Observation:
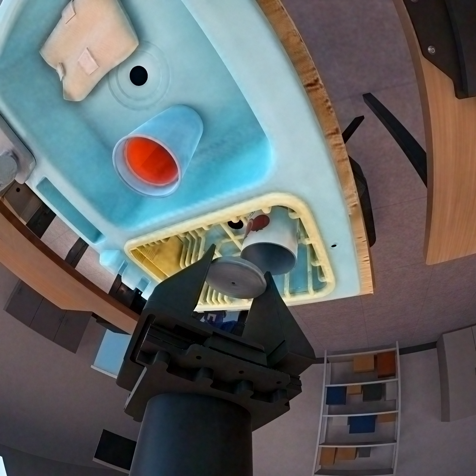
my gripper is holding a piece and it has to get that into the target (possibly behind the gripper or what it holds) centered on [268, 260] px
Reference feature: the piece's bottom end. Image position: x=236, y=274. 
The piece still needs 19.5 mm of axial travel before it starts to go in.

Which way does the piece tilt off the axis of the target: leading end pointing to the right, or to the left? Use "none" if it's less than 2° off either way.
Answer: Right

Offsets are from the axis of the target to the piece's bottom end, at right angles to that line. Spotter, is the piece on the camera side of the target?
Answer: Yes

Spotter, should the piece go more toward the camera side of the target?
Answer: No

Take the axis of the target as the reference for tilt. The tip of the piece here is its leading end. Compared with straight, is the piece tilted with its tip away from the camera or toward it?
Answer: It's tilted with its tip away from the camera.

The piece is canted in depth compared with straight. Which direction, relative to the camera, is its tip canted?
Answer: Away from the camera
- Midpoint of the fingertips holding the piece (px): x=239, y=264
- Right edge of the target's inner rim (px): x=294, y=264
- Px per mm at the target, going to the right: 1.3
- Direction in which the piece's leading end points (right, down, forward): [0.23, -0.71, 0.66]
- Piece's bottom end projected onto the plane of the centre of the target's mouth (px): x=240, y=253
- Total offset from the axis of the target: 22.2 mm
